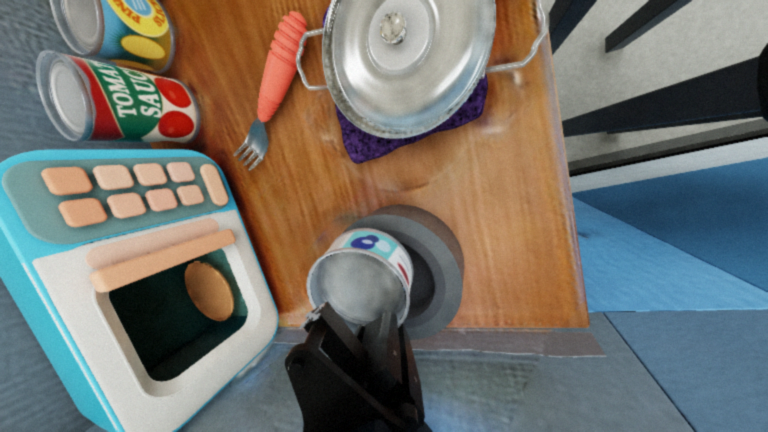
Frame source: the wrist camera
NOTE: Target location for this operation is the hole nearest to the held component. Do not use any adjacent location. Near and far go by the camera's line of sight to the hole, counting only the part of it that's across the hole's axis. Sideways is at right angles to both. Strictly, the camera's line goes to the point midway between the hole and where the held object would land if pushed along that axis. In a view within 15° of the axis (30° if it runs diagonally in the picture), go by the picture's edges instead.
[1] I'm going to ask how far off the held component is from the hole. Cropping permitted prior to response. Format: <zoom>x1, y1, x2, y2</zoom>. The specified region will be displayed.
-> <zoom>280, 150, 480, 350</zoom>
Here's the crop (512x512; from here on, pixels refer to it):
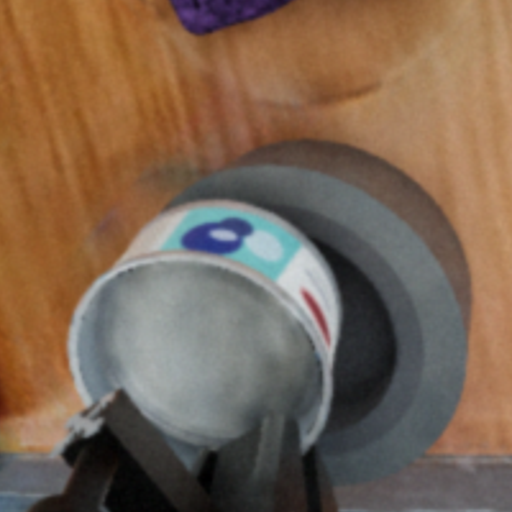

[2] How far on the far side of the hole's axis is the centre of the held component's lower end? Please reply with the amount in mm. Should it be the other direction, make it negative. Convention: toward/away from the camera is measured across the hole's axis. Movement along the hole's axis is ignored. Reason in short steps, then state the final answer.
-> Leading end at (228, 303), hole at (282, 335)
Gap along the axis ≈ 8.0 mm
Pushed straight in, it lands at (238, 291)
Its miss has a component of 6.9 px closer to the camera
Scale that way ≈ 2.77 px/mm
Offset = 6.9 / 2.77 = 2.5 mm
Answer: -2.5

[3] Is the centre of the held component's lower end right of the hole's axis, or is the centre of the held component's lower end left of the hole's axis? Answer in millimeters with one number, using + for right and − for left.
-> -18.2

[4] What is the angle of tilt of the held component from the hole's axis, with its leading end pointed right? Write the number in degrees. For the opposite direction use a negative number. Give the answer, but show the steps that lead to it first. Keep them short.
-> Leading end at (228, 303)
30 mm back along its center line: (197, 370)
If it were straight, that would be at (178, 359)
The difference has a component of 21.7 px right
At about 4.11 px/mm, that's 21.7 / 4.11 = 5.3 mm
Its back end leans asin(5.3 / 30) = 10° that way, so its leading end points left
Answer: -10

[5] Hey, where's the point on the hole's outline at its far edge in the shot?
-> (227, 403)

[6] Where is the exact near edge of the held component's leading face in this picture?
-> (288, 220)

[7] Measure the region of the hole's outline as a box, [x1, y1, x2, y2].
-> [181, 228, 395, 434]

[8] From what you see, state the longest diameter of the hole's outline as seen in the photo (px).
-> 230 px

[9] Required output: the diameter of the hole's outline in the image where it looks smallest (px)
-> 188 px

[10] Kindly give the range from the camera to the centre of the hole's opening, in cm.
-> 18.8 cm

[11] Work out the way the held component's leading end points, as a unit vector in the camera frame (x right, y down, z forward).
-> [0.19, -0.33, 0.92]
